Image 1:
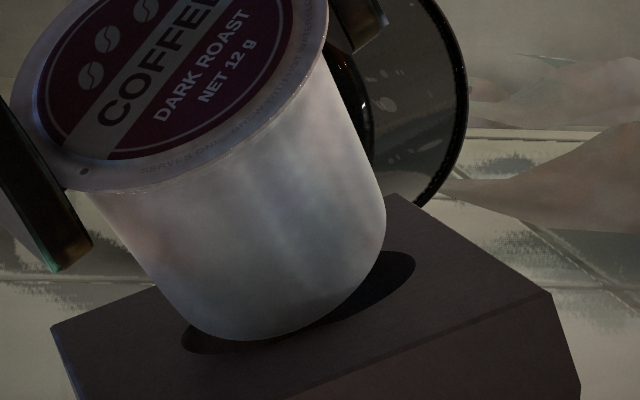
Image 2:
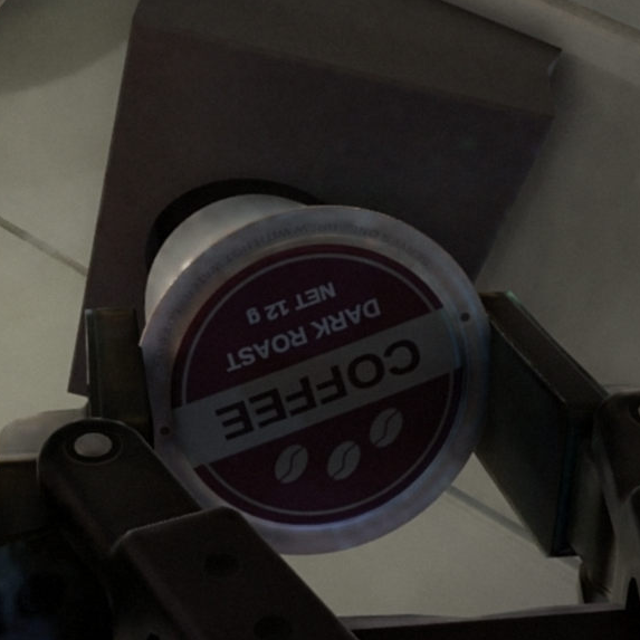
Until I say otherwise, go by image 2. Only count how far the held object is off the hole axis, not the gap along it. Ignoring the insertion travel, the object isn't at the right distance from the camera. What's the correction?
Move it farther from the camera.
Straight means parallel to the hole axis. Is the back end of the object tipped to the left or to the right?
right
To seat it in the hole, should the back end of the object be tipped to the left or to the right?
left
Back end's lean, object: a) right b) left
a
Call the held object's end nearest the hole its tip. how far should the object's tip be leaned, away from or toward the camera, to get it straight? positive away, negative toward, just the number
-27.8°
